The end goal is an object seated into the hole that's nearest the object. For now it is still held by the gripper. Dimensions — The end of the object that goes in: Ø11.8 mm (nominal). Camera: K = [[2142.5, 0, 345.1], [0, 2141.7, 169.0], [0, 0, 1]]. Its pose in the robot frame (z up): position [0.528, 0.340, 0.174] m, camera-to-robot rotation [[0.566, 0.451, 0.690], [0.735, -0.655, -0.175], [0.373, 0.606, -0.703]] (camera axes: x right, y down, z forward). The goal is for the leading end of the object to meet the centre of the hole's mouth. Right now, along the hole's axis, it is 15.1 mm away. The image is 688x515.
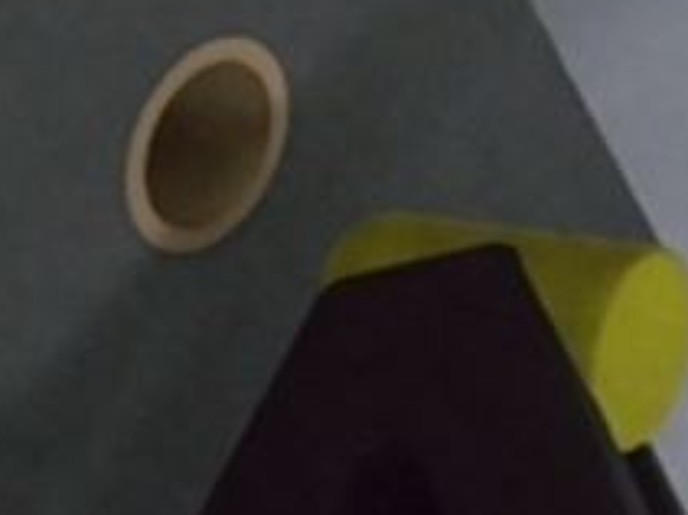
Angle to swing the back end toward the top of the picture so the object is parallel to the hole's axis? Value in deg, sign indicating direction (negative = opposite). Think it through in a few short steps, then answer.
Leading end at [337, 275]
20 mm back along its center line: [586, 335]
If it were straight, that would be at [569, 386]
The difference has a component of 53.5 px toward the top of the picture
At about 15.66 px/mm, that's 53.5 / 15.66 = 3.4 mm
Its back end leans asin(3.4 / 20) = 10° that way, so its leading end points toward the bottom of the picture
Answer: -10

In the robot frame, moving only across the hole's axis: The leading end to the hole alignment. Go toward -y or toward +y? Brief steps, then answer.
Move toward the bottom of the picture ≈ -4.5 mm, along [0.15, -0.90, 0.41]
Move away from the viewer ≈ -0.3 mm, along [0.98, 0.06, -0.21]
y: -4.5 × -0.9 + -0.3 × 0.06 = 4.0 mm
Answer: +y

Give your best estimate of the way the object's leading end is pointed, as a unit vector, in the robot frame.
[-0.12, -0.58, -0.81]

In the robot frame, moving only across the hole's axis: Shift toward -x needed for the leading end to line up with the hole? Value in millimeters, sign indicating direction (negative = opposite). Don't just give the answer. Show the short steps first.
Move toward the bottom of the picture ≈ -4.5 mm, along [0.15, -0.90, 0.41]
Move away from the viewer ≈ -0.3 mm, along [0.98, 0.06, -0.21]
x: -4.5 × 0.15 + -0.3 × 0.98 = -1.0 mm
Answer: 1.0

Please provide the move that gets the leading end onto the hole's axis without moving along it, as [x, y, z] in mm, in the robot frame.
[-1.0, 4.0, -1.8]
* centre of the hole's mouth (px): [209, 145]
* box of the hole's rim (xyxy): [143, 59, 272, 230]
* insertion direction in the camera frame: [-0.74, -0.33, 0.59]
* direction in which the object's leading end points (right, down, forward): [-0.79, -0.16, 0.58]
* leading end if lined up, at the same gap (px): [362, 215]
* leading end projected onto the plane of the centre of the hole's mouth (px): [186, 202]
